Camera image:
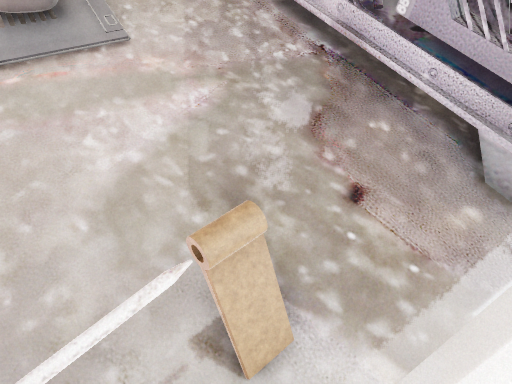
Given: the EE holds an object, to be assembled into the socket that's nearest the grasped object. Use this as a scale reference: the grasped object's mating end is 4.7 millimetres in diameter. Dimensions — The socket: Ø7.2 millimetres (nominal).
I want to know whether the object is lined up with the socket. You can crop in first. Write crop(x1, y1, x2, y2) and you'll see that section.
crop(80, 210, 230, 360)
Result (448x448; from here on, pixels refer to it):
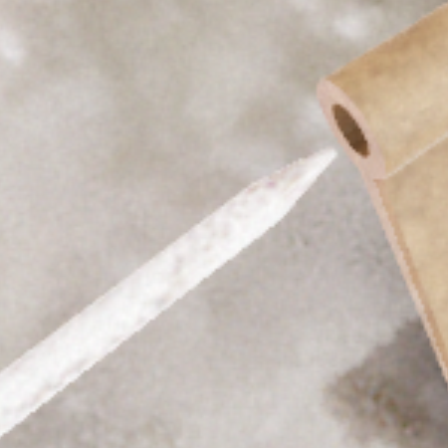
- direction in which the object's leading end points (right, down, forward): [0.72, -0.52, 0.45]
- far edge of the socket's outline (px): (342, 135)
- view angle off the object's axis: 76 degrees
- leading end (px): (333, 150)
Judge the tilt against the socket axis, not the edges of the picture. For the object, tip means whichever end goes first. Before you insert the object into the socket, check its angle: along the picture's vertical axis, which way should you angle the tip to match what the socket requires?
Down
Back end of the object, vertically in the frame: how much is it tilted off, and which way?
4°, down
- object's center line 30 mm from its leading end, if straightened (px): (81, 313)
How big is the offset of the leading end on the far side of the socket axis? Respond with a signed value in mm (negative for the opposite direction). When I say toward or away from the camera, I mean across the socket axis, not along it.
-5.2
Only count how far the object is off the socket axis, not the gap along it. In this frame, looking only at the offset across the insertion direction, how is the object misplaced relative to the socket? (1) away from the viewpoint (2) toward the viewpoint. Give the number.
2
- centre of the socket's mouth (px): (350, 130)
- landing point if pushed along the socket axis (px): (366, 129)
